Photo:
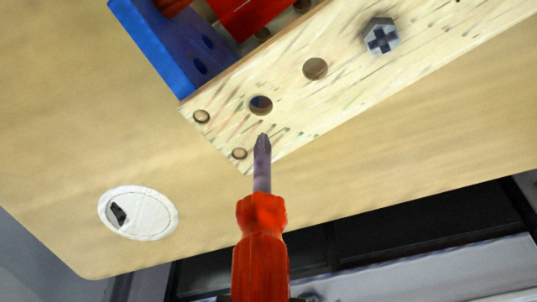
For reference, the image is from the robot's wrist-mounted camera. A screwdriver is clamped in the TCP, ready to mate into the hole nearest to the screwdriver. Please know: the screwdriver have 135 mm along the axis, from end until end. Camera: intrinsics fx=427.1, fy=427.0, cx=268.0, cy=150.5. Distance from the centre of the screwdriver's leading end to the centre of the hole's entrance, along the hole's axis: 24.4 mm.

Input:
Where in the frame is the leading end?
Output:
[262, 135]
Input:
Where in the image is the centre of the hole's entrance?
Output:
[261, 106]
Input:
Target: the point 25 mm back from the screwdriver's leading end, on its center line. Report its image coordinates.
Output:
[262, 165]
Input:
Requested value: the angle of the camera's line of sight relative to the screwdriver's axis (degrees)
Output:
39.8
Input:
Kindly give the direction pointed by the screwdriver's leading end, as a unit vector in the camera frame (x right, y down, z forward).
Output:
[0.00, -0.67, 0.74]
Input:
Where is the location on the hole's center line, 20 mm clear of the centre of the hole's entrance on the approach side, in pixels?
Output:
[260, 124]
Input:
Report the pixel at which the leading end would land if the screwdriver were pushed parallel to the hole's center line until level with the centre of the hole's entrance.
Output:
[263, 111]
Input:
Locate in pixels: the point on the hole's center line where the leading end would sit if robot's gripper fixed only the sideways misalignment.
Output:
[260, 129]
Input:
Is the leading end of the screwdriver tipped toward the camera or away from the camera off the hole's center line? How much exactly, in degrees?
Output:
3.4° toward
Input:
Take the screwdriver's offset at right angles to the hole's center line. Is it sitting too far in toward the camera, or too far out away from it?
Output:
Too far out away from it
